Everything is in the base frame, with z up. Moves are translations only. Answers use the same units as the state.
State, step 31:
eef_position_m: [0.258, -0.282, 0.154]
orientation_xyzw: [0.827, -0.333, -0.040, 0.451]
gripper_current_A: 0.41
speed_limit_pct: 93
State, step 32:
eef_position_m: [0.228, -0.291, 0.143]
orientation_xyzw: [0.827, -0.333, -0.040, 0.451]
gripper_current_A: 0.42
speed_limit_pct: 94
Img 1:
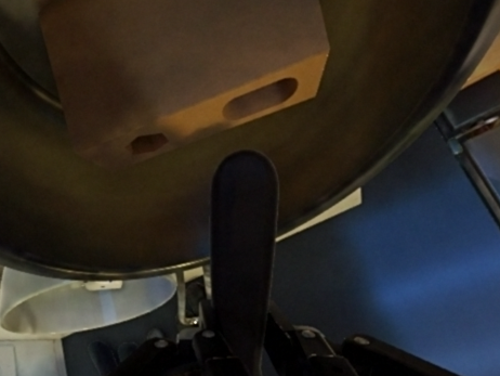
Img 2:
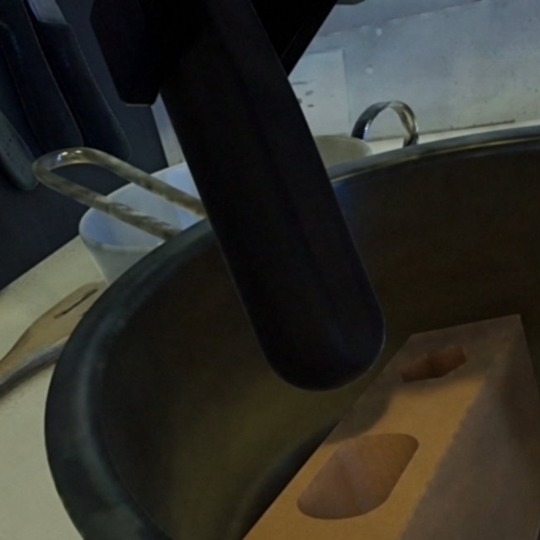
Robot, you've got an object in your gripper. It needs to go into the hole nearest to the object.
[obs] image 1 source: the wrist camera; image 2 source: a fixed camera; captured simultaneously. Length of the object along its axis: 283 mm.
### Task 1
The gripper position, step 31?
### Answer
[0.258, -0.282, 0.154]
